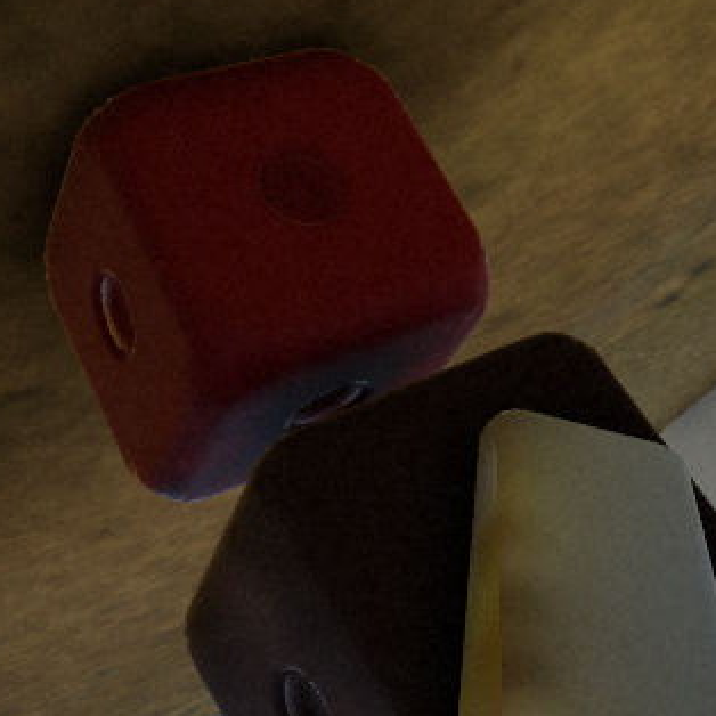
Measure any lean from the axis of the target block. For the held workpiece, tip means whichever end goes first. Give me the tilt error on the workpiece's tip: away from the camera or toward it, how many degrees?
Away from the camera, 3°

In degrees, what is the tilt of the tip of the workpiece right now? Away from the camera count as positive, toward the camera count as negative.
+3°

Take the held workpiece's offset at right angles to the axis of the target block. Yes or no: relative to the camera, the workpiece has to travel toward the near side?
No

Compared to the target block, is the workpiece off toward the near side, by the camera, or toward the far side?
Toward the near side, 7 mm.

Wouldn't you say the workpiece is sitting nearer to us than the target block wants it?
Yes

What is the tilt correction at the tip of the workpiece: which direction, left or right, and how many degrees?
Right, 5°

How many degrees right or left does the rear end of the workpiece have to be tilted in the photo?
5° left.
